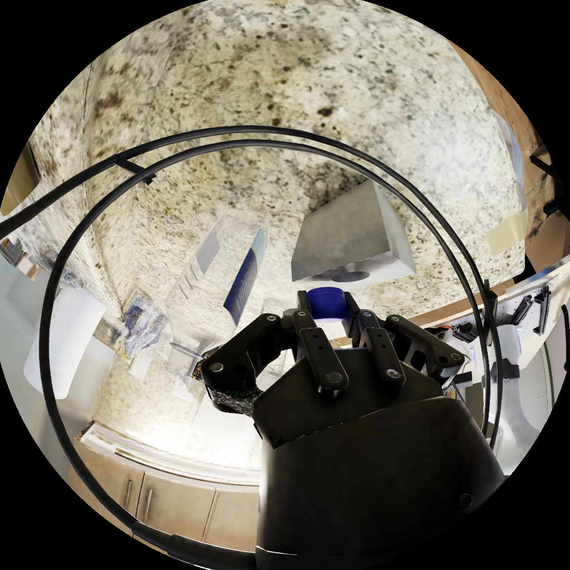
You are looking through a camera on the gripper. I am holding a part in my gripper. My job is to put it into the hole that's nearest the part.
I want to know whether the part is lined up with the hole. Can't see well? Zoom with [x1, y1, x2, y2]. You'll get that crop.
[230, 230, 400, 400]
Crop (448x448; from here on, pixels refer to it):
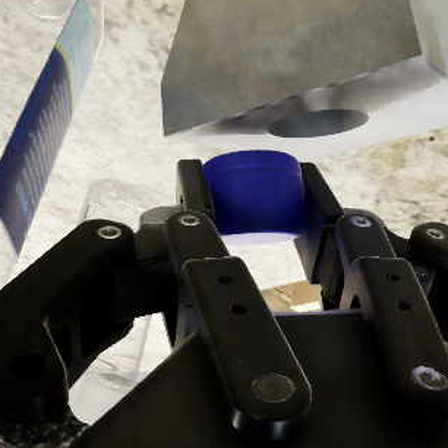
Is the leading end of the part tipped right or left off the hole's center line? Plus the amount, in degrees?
Right, 0.9 deg
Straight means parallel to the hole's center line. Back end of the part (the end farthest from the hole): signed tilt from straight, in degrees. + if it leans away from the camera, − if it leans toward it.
-5.1°
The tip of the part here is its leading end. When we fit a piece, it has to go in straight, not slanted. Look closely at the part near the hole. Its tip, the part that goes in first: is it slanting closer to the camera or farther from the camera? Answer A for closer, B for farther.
B
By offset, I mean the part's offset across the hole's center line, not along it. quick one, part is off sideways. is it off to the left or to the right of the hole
to the left
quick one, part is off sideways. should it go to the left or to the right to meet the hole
to the right
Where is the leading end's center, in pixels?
(250, 163)
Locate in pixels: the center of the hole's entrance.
(318, 124)
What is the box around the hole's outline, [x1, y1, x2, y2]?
[267, 109, 369, 138]
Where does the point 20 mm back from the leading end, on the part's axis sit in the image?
(253, 228)
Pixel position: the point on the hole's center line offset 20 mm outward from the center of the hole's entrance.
(325, 189)
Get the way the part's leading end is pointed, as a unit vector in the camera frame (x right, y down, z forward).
[-0.01, -0.95, 0.32]
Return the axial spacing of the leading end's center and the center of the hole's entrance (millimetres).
9.9 mm
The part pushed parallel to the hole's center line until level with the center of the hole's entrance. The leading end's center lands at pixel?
(247, 131)
